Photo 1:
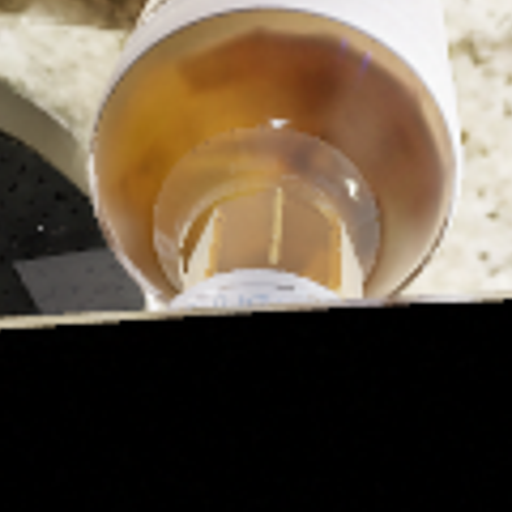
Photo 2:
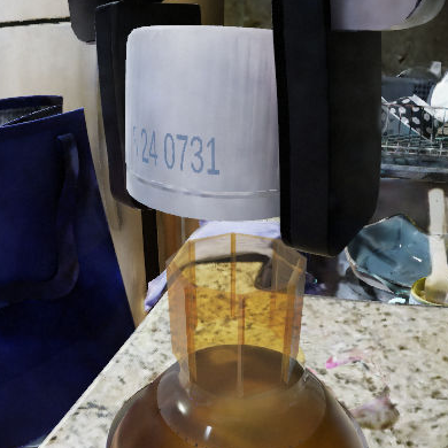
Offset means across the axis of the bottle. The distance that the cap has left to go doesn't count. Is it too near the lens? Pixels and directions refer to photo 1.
Yes

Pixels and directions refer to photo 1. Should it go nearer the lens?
No

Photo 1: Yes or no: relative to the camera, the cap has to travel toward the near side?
No

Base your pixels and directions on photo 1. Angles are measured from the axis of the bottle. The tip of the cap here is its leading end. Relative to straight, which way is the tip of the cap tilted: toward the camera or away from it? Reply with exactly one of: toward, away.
toward

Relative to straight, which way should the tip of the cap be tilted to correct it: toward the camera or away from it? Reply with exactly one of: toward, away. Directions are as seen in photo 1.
away
